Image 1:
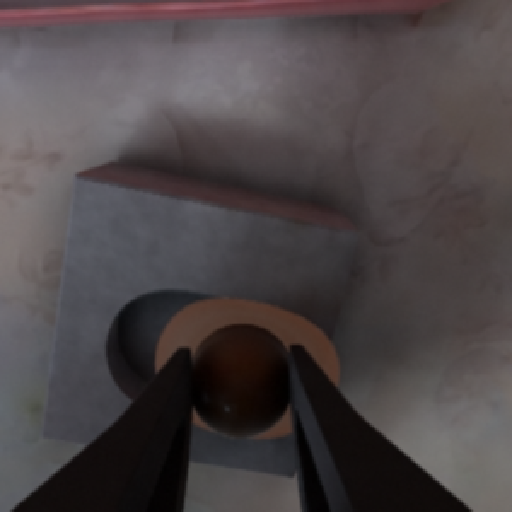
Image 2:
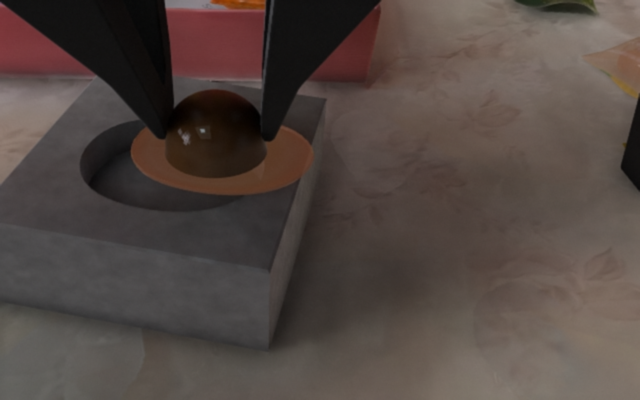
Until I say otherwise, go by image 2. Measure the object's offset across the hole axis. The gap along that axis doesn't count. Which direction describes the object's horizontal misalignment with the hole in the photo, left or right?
Right
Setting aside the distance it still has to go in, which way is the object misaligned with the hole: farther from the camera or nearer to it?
Nearer
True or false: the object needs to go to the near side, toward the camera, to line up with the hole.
False
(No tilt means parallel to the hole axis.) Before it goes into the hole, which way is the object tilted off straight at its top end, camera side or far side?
Far side
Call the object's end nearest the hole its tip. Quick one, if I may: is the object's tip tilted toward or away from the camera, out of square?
Toward
